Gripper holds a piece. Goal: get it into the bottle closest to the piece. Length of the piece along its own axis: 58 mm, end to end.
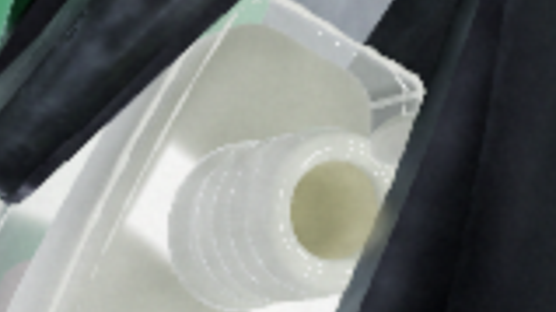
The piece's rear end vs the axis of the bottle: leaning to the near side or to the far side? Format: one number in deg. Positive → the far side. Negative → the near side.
-7

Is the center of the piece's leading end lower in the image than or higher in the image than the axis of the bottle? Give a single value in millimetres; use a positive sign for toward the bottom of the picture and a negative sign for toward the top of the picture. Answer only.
-3.7

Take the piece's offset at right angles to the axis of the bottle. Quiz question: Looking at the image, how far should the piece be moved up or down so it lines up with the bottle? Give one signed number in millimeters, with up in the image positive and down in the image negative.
-3.7 mm

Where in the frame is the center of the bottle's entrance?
(337, 208)

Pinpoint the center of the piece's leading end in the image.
(384, 140)

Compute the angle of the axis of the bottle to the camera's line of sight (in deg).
29

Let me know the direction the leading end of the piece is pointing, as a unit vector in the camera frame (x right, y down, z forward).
[-0.52, 0.14, 0.84]

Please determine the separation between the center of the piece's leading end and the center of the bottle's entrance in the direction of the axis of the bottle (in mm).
8.2

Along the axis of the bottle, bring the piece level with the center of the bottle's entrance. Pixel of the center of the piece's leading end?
(323, 155)
